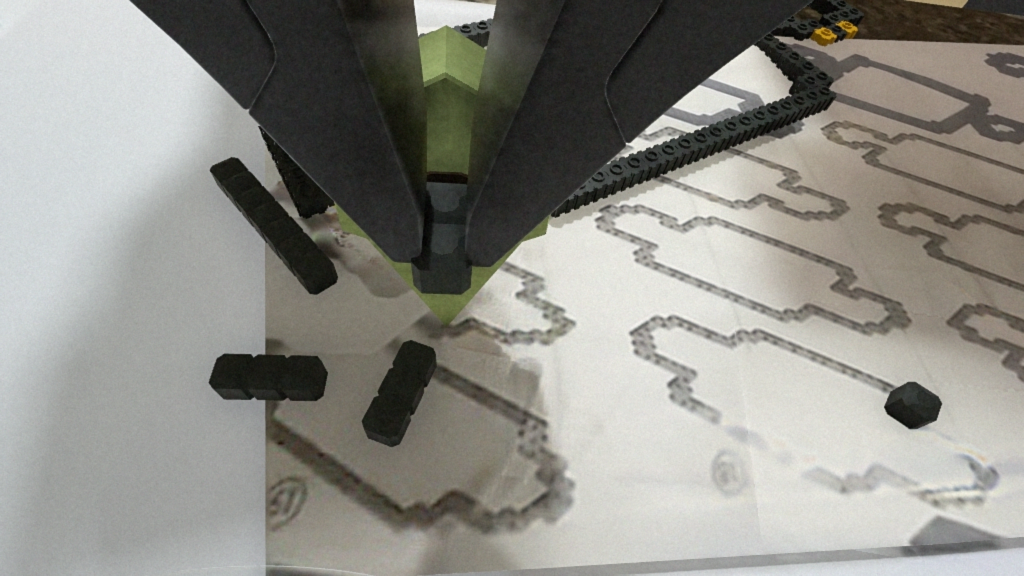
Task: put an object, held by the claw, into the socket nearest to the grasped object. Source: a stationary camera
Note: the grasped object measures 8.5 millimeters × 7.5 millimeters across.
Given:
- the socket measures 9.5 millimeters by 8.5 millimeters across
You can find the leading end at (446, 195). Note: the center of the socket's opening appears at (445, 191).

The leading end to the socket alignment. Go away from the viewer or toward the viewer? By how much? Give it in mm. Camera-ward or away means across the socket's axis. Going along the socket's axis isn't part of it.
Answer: away, 7.4 mm

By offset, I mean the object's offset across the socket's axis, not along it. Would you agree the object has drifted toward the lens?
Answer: Yes

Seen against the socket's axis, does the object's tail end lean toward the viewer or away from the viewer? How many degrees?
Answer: away, 3.8°
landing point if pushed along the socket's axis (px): (447, 160)
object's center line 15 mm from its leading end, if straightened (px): (445, 273)
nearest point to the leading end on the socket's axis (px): (445, 226)
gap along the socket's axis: 8.0 mm

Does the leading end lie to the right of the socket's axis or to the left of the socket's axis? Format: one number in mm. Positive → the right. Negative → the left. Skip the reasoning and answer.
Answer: +0.1
